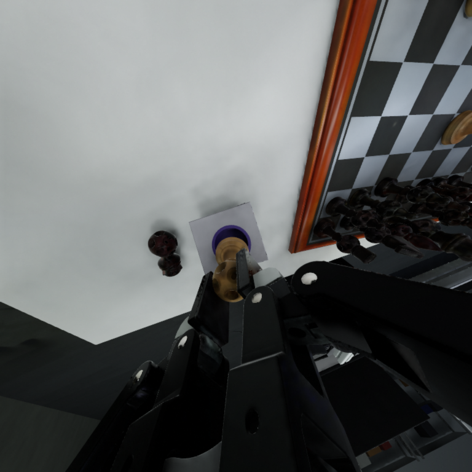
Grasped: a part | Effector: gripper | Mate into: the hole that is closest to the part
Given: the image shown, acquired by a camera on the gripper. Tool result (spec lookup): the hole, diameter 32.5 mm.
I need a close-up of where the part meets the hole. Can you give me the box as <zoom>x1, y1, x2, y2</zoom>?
<zoom>170, 220, 270, 320</zoom>
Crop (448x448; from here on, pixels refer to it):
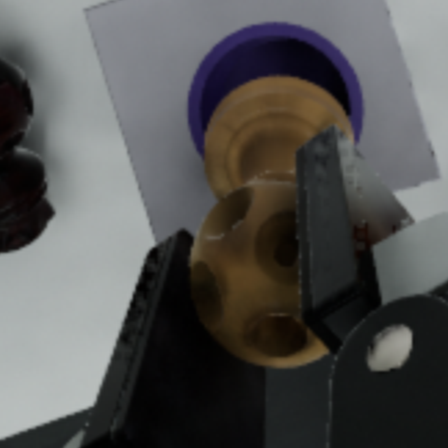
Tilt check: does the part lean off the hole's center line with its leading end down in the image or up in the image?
up
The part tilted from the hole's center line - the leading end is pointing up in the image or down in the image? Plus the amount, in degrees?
up, 16 degrees
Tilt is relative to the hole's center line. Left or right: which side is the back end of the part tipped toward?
Right
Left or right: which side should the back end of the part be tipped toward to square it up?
Left
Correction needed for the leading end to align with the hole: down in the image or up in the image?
up
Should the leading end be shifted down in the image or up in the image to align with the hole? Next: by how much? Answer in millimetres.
up, 6.5 mm
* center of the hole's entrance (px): [274, 110]
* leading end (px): [279, 144]
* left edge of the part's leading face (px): [206, 146]
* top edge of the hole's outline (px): [274, 35]
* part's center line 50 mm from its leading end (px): [270, 295]
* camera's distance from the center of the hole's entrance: 13.9 cm
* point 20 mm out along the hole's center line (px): [261, 118]
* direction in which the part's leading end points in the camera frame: [0.00, -0.29, 0.96]
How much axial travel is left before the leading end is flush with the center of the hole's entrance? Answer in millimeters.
Can't tell exactly when looking along the axis: probably 0 to 12 mm. A look from the side would settle it.
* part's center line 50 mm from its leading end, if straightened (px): [235, 192]
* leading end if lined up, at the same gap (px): [270, 112]
